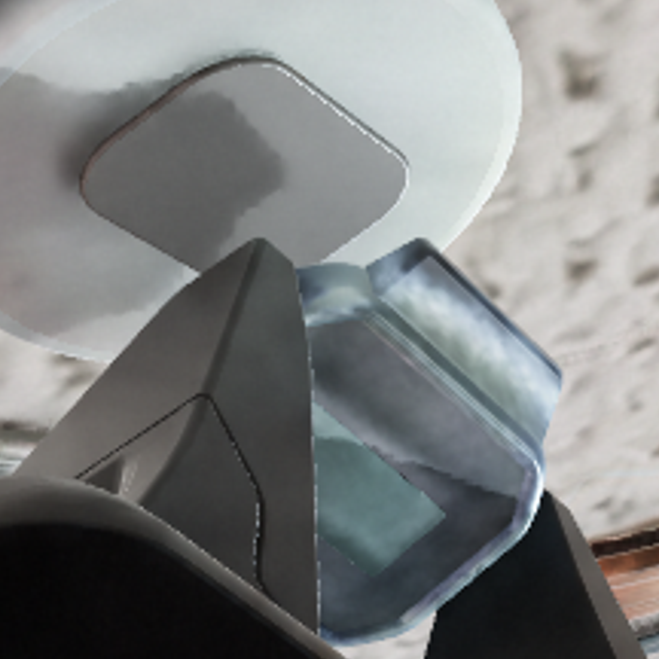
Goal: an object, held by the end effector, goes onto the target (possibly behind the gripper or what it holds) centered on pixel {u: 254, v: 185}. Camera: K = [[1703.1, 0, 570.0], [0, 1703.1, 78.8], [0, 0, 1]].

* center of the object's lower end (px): [333, 436]
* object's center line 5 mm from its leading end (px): [341, 468]
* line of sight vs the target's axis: 49 deg
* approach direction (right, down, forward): [-0.36, -0.68, 0.64]
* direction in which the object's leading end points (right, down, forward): [-0.28, -0.39, 0.88]
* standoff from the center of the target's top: 2.09 cm
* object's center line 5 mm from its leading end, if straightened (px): [348, 482]
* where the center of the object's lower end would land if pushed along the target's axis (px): [274, 262]
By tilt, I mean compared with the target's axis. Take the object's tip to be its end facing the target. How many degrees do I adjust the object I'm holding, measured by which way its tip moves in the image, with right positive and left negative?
-2°
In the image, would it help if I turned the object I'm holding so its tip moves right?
No
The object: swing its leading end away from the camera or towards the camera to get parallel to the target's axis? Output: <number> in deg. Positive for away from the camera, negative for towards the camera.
-22
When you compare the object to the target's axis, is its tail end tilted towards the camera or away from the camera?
towards
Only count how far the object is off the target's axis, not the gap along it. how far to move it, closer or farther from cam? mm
closer, 11.9 mm
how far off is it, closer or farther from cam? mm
farther, 11.9 mm
